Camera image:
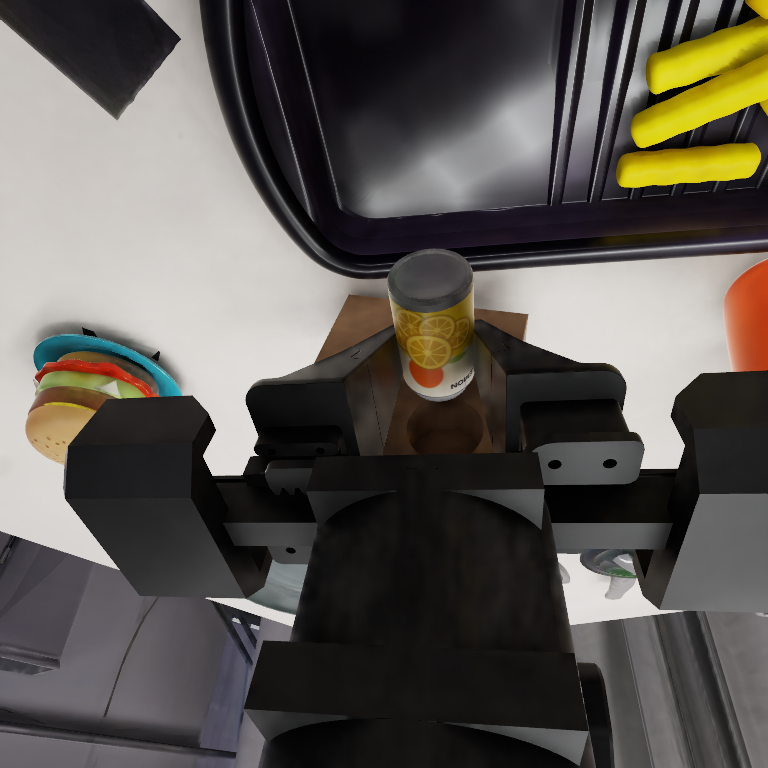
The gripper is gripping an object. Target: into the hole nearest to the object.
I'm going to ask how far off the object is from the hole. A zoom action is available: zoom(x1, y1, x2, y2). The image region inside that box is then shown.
zoom(270, 180, 610, 520)
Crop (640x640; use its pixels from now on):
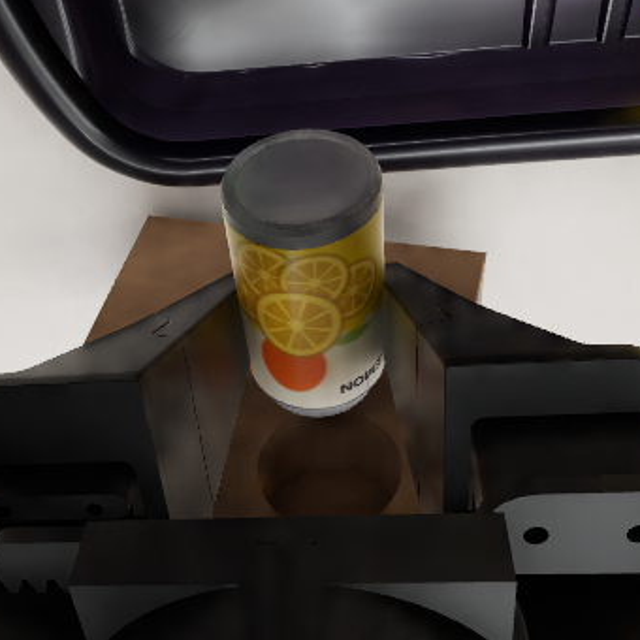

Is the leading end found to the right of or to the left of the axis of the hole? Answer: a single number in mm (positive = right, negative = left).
-0.5

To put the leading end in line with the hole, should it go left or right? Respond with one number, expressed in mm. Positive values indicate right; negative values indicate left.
0.5

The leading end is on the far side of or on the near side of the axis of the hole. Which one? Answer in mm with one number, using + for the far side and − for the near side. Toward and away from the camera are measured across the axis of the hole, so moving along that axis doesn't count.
3.8

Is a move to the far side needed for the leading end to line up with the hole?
No

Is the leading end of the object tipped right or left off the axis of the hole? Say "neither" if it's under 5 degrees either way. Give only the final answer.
neither

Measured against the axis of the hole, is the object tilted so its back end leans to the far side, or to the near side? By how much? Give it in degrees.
0 degrees

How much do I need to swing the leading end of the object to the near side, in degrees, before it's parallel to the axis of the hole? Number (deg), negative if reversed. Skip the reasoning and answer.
0
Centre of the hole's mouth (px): [328, 466]
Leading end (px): [319, 374]
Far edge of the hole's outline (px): [324, 409]
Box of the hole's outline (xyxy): [257, 409, 401, 530]
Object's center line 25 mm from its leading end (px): [310, 291]
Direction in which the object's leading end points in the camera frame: [0.15, 0.63, 0.76]
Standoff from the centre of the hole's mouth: 29.6 mm
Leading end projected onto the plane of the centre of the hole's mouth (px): [325, 453]
